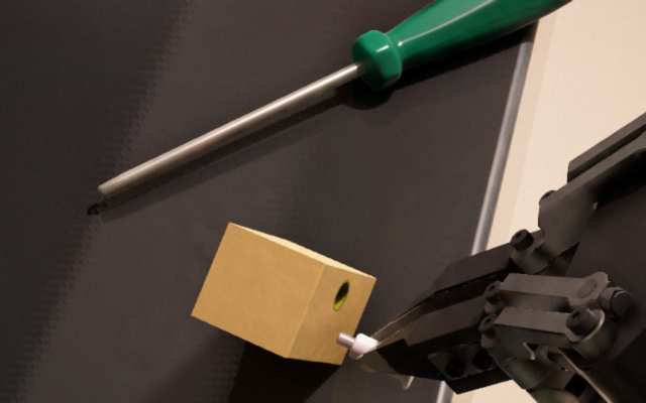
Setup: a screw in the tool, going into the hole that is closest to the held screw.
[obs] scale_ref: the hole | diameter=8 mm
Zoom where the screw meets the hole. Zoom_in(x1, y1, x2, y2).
zoom_in(240, 223, 420, 403)
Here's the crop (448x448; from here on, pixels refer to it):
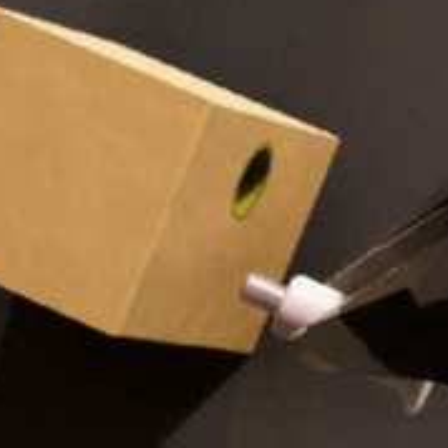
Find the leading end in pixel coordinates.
(242, 284)
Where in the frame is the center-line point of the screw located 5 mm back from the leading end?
(283, 302)
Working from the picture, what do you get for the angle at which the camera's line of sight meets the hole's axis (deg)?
71°
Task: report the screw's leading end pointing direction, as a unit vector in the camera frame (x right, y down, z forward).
[-0.91, -0.40, 0.14]
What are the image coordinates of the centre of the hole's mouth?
(252, 180)
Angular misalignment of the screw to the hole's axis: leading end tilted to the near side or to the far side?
near side
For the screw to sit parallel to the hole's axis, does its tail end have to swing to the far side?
no
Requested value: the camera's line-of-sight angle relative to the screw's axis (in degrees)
84°
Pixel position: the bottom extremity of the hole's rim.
(238, 213)
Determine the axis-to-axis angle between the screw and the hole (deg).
13°
